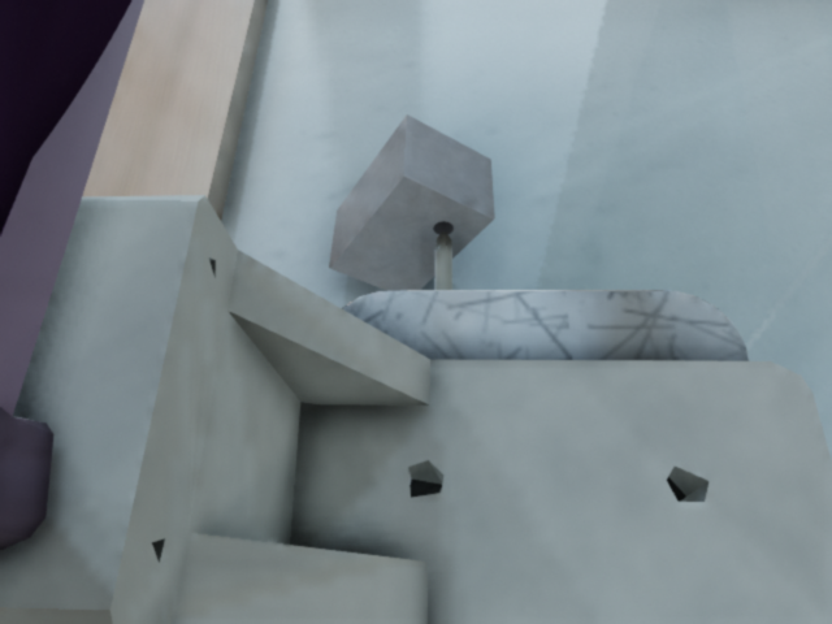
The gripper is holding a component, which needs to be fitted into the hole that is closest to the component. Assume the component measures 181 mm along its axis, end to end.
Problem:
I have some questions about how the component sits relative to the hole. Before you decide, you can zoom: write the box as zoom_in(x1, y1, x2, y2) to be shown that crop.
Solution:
zoom_in(370, 200, 500, 330)
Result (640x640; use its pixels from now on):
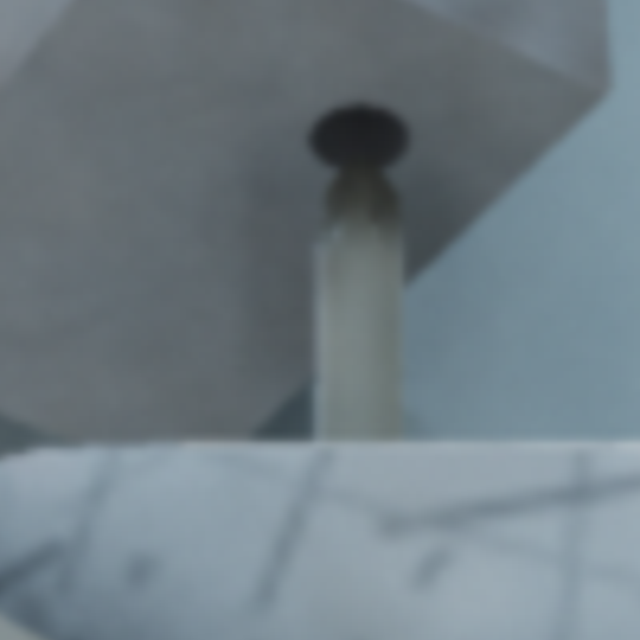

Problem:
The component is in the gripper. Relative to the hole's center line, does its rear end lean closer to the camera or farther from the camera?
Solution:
farther

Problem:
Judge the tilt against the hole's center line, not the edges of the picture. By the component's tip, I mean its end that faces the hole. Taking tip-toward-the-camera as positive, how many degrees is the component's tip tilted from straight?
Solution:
9 degrees

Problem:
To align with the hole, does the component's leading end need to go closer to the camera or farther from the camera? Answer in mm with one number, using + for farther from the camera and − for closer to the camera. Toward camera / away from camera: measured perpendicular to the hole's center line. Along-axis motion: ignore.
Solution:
0.3
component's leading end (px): [361, 161]
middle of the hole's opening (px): [359, 139]
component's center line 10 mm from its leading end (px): [360, 298]
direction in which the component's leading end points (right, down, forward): [0.03, -0.90, 0.44]
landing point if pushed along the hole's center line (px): [361, 136]
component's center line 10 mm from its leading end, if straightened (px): [361, 282]
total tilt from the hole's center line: 9°
